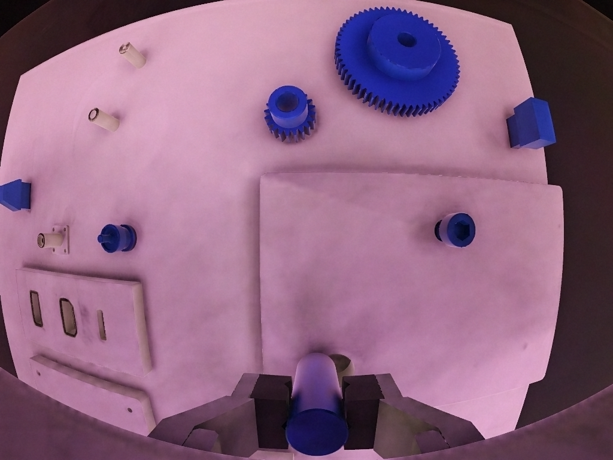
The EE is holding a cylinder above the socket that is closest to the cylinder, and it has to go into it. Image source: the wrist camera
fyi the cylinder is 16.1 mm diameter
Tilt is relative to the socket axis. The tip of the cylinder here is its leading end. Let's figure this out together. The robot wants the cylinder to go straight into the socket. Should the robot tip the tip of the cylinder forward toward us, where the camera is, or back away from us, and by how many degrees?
Forward toward us, 6.8 degrees.
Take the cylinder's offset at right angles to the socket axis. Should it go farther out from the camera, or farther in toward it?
Farther out from the camera, 2.1 mm.
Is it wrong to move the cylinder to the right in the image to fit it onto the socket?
No
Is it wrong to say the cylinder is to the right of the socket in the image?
Yes
